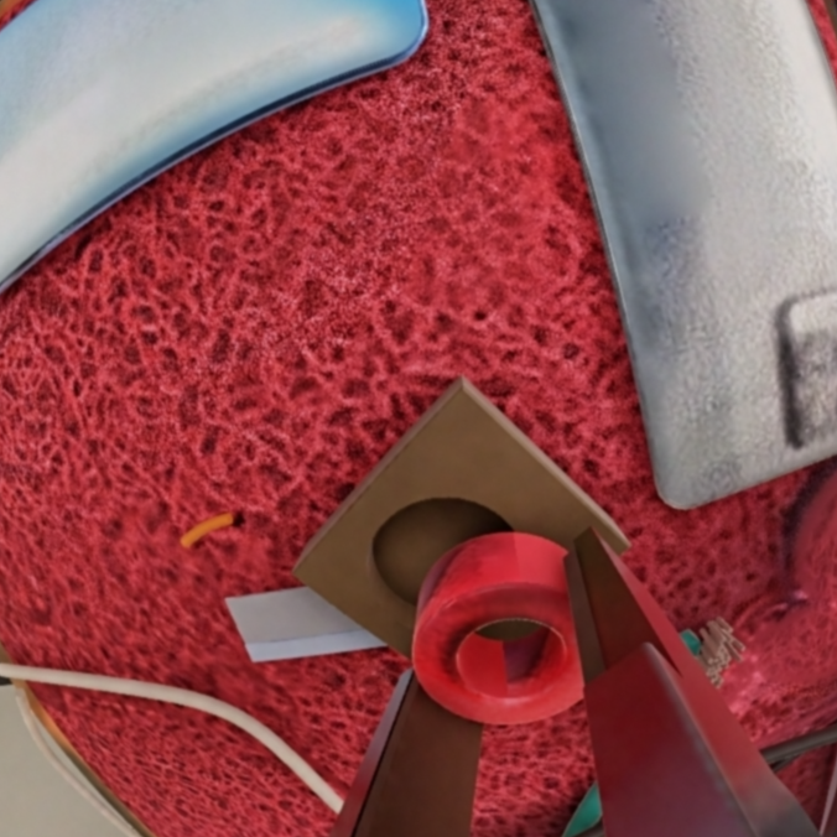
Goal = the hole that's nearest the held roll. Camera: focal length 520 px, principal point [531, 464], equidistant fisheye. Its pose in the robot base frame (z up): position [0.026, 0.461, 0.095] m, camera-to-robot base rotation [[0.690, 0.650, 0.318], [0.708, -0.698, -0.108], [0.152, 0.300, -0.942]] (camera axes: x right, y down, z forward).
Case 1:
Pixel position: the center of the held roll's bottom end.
[505, 605]
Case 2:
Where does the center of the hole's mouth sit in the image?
[446, 572]
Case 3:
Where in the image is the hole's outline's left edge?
[367, 578]
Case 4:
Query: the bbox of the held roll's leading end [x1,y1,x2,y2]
[419, 530, 591, 667]
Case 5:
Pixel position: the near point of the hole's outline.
[437, 497]
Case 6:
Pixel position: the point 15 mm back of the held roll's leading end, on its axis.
[512, 662]
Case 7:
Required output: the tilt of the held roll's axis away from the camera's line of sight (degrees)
37 degrees
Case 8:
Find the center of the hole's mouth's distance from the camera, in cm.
10.3 cm
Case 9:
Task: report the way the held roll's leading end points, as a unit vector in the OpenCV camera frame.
[-0.11, -0.37, 0.92]
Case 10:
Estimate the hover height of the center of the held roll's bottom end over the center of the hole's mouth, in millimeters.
11.9 mm
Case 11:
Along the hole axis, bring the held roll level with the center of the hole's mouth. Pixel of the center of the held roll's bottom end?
[499, 573]
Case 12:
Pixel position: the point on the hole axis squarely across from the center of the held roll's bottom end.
[446, 604]
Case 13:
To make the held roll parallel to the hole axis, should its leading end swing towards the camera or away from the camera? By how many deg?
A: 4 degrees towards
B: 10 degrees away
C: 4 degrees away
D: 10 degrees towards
C
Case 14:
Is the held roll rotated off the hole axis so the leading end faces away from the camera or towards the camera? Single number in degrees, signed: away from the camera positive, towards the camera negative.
-4
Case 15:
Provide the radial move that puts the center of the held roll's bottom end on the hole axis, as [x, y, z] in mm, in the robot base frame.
[-8.0, -6.8, 0.0]
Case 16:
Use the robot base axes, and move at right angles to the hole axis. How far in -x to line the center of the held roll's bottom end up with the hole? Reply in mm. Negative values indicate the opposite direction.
8.0
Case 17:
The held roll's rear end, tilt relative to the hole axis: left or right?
left
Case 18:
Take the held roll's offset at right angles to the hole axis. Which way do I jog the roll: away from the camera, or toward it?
toward
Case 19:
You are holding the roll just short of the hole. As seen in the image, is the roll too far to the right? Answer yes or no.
Yes
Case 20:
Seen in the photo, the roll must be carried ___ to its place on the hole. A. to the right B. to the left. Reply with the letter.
B
